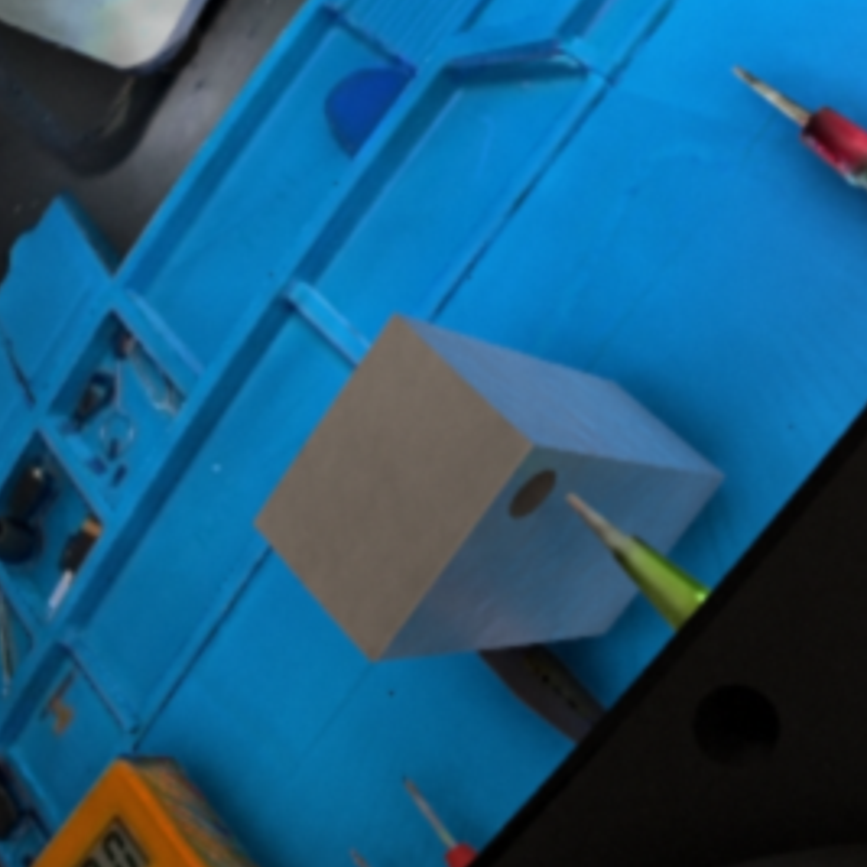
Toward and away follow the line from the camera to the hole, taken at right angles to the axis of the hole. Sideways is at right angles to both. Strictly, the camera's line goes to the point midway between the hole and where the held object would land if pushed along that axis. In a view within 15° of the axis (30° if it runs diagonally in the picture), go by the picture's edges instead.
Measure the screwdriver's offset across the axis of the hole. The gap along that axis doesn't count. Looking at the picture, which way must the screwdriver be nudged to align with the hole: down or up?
Down
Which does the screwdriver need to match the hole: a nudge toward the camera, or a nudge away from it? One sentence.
It needs a nudge toward the camera.
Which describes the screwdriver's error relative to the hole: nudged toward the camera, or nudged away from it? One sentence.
It's nudged away from the camera.
